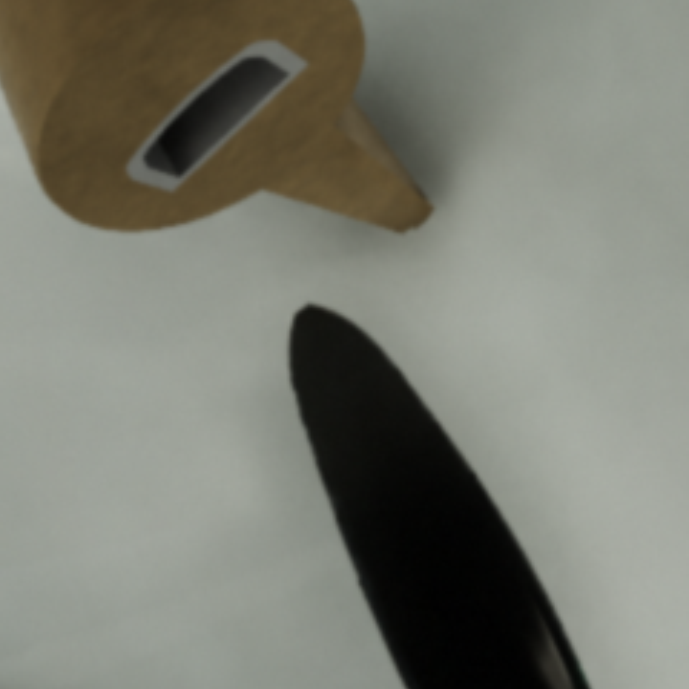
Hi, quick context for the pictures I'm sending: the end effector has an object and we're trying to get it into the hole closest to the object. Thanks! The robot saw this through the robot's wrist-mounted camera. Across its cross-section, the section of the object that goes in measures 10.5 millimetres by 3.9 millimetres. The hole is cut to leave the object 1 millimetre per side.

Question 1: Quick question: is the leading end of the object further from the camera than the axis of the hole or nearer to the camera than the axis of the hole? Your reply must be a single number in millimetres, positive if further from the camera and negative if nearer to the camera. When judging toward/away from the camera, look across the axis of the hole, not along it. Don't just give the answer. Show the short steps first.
Leading end at (303, 309), hole at (211, 116)
Gap along the axis ≈ 11.8 mm
Pushed straight in, it lands at (242, 205)
Its miss has a component of 91.5 px further from the camera
Scale that way ≈ 6.42 px/mm
Offset = 91.5 / 6.42 = 14.3 mm
=> 14.3
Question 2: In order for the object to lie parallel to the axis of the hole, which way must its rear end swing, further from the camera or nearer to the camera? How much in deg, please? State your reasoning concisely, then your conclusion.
If it were straight, the object would be seen about 70° from end-on
It's seen about 69° from end-on
Its rear end leans 70 - 69 = 1° nearer to the camera, so its leading end points further from the camera
=> Further, 1 degree
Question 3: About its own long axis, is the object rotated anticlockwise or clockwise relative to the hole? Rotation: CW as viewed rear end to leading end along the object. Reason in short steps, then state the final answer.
Across its leading end, its midline runs from (283, 322) to (324, 297)
Matched to the hole, that would run from (286, 323) to (321, 296)
So it's rolled about 17° clockwise
=> Clockwise
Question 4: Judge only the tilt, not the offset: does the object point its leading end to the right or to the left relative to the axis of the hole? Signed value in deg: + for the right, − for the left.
1
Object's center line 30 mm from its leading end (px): (475, 629)
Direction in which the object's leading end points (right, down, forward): [-0.42, -0.82, 0.38]
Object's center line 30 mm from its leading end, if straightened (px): (481, 624)
